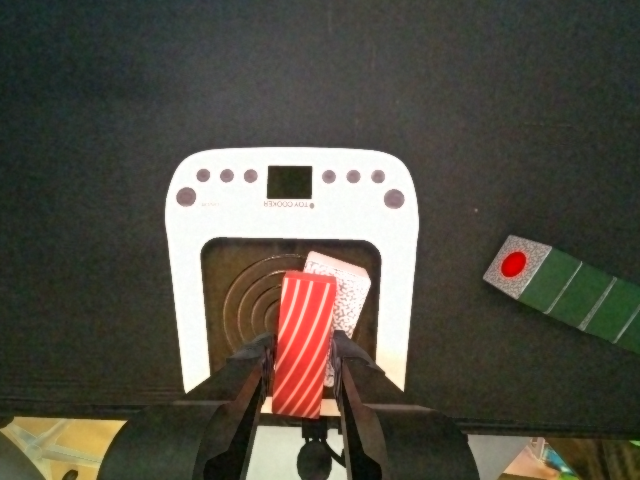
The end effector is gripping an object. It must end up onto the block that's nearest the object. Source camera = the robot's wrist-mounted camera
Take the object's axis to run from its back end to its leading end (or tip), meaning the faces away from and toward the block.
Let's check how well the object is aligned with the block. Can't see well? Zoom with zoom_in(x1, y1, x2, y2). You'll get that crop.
zoom_in(160, 200, 390, 430)
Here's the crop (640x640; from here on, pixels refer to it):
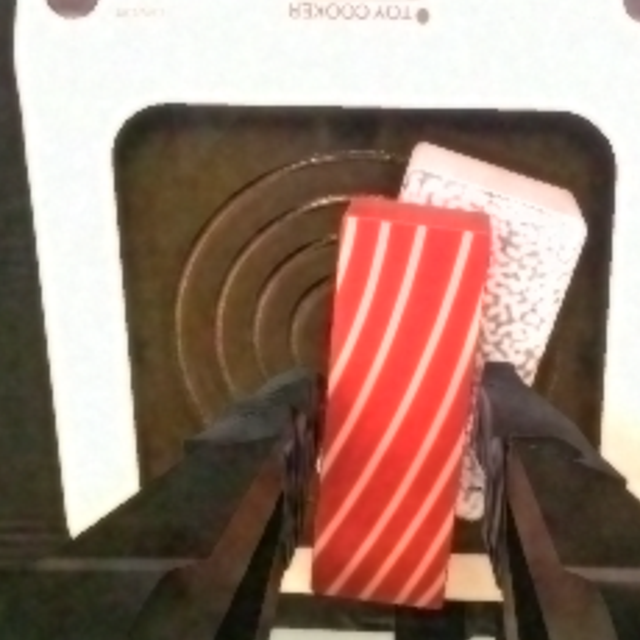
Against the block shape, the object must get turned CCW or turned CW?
CW
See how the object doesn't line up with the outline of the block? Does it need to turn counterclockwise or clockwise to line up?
clockwise
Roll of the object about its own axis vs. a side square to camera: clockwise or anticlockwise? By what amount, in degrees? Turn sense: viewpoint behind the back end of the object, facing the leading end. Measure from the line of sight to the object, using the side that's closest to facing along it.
anticlockwise, 3°
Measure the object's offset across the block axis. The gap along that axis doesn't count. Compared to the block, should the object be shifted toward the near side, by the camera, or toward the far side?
Toward the near side, 2.5 mm.
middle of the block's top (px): (446, 354)
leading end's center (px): (401, 390)
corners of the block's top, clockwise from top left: (407, 162), (594, 220), (480, 527), (310, 476)
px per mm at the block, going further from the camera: 4.5
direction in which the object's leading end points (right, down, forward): [0.04, -0.20, 0.98]
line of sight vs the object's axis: 33°
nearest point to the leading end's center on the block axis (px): (443, 384)
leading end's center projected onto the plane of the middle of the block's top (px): (406, 360)
